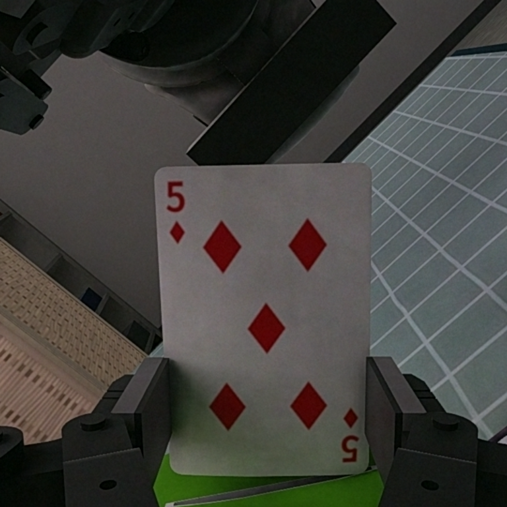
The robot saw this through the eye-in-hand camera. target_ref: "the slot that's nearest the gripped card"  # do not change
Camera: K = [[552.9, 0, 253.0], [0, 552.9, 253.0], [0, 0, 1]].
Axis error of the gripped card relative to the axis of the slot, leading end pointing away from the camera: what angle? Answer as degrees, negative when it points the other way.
+2

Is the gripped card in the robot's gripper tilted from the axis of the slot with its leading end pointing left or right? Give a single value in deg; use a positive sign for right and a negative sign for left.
-11

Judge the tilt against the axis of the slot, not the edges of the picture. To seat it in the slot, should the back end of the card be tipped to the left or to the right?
left

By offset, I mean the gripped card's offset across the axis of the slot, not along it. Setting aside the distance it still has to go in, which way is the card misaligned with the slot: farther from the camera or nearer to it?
Nearer

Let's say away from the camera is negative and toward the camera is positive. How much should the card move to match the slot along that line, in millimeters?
-1.6 mm
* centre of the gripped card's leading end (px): [268, 474]
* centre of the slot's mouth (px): [271, 488]
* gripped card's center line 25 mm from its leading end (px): [267, 390]
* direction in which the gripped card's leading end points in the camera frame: [0.02, 0.99, 0.17]
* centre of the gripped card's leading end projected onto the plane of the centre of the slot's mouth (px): [272, 491]
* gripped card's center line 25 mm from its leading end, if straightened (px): [250, 391]
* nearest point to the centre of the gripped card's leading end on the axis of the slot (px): [268, 471]
